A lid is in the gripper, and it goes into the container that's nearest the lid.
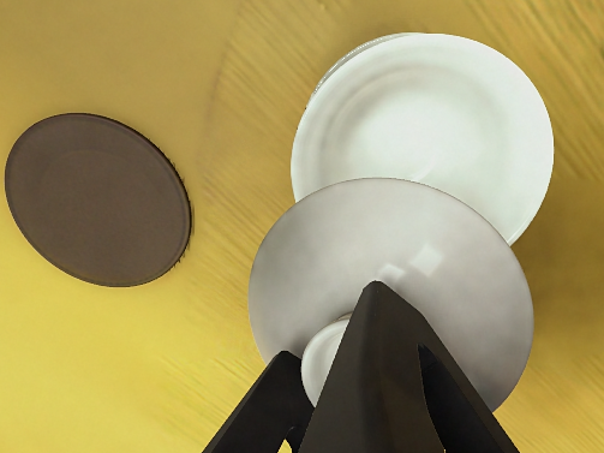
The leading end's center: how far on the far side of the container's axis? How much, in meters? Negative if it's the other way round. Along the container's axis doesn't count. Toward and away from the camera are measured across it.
0.021

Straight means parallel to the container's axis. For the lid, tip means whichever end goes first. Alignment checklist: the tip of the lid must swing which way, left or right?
left

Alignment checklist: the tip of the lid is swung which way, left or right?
right

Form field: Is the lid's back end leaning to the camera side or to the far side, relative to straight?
The back end leans 13° to the camera side.

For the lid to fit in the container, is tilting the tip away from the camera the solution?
No

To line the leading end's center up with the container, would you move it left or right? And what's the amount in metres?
Right, 0.022 m

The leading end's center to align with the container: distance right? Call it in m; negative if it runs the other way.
0.022

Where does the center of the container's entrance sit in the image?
x=418, y=175

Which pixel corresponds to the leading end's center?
x=378, y=315

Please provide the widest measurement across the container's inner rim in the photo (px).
249 px

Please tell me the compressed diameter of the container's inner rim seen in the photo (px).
226 px

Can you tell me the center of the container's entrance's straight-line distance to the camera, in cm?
13.6 cm

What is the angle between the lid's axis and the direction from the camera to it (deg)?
27 degrees

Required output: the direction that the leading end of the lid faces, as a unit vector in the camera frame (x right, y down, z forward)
[0.24, -0.19, 0.95]

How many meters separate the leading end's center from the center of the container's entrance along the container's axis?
0.042 m

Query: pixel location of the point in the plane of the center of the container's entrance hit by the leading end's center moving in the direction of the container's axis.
x=371, y=244

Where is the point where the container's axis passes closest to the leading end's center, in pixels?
x=446, y=226
